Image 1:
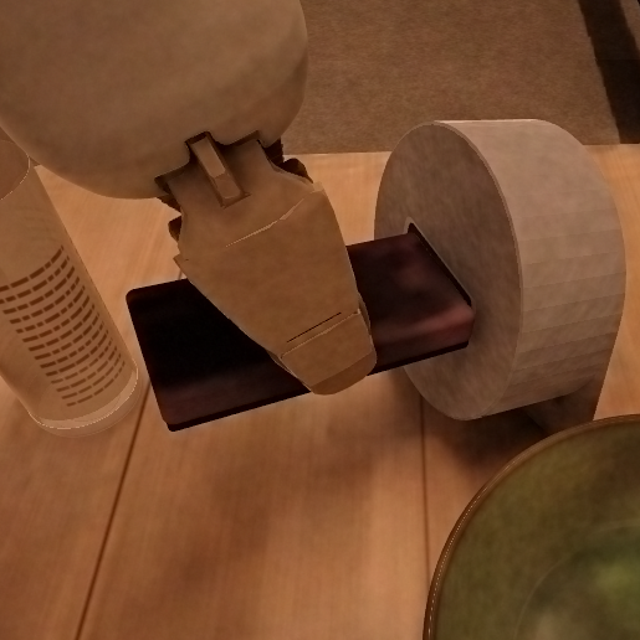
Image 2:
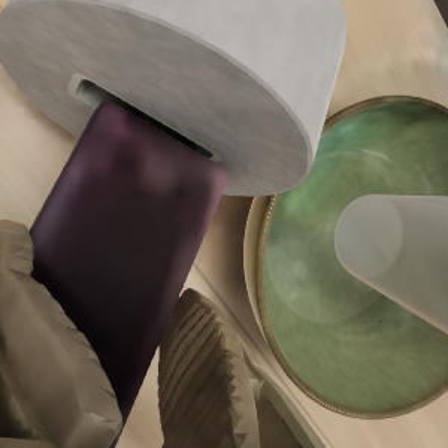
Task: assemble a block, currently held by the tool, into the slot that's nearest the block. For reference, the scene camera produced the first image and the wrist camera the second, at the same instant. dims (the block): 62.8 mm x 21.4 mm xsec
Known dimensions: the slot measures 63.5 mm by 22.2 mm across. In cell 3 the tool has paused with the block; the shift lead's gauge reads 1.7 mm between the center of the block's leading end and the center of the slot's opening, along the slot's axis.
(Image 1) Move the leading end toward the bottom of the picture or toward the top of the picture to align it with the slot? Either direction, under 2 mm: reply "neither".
Up
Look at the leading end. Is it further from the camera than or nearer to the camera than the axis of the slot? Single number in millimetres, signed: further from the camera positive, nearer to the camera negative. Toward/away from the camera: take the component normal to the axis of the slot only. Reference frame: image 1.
-9.3
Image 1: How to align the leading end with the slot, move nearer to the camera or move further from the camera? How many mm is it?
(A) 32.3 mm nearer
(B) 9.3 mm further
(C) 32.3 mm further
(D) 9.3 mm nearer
B
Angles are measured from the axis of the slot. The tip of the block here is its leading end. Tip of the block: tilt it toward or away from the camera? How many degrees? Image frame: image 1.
Away, 4°
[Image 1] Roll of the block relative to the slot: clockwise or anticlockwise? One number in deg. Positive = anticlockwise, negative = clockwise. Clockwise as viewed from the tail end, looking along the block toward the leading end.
-1
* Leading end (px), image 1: [442, 287]
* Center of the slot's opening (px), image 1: [434, 277]
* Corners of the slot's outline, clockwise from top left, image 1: [410, 219], [473, 301], [461, 339], [402, 256]
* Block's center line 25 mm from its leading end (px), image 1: [392, 299]
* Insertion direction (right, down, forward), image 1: [0.86, -0.19, 0.47]
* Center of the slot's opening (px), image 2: [143, 124]
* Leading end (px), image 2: [164, 138]
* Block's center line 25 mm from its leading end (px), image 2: [139, 191]
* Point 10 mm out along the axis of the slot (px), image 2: [134, 144]
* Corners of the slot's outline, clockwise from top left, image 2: [83, 76], [216, 155], [192, 163], [72, 95]
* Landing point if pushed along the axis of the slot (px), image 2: [166, 135]
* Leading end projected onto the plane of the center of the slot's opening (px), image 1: [446, 286]
